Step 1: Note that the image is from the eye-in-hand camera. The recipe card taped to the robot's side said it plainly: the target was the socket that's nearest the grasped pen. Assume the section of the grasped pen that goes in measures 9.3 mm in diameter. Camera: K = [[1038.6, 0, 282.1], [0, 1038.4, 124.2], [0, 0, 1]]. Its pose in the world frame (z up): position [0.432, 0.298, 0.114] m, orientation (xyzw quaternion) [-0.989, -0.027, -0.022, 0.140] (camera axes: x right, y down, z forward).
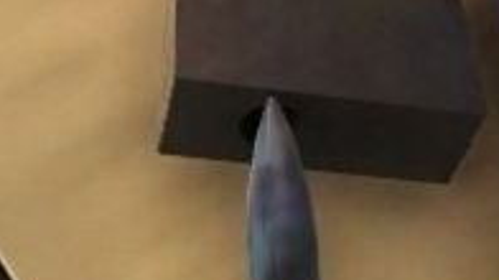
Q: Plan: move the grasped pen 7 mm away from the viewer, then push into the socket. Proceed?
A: No. Tilt the grasped pen's tail end 14° toward the viewer, pivoting on its leading end. Then make that move, and slide it straight in.
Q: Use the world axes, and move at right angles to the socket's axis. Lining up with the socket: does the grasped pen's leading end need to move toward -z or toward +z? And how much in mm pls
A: 6 mm -z
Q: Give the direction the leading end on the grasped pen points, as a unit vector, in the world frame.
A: [-0.10, 0.98, -0.20]
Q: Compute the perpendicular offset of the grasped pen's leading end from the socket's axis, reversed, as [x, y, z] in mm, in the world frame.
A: [0.4, -3.0, -6.3]
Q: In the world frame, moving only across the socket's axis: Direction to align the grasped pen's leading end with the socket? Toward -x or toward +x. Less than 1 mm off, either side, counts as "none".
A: none
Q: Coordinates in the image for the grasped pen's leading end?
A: (271, 99)
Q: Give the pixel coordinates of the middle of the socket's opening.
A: (271, 127)
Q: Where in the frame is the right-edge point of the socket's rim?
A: (304, 125)
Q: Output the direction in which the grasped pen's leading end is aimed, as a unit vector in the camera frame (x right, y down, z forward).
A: [-0.07, -0.89, 0.46]
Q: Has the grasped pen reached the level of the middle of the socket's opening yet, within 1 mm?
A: Yes
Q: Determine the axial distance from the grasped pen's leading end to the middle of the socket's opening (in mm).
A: 1
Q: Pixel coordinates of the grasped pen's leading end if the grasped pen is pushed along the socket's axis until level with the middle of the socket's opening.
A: (271, 95)
